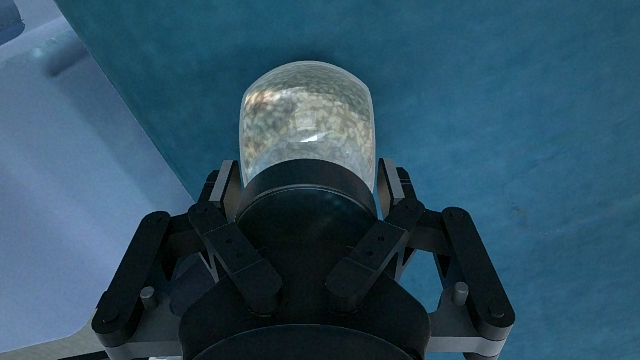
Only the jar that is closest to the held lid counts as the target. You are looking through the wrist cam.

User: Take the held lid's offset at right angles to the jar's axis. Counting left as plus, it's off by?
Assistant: 1 mm
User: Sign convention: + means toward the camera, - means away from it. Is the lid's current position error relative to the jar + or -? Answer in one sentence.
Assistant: The error is -.
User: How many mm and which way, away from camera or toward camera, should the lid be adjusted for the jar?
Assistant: 3 mm toward the camera.
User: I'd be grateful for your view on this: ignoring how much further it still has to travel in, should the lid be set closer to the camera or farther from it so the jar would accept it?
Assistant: closer
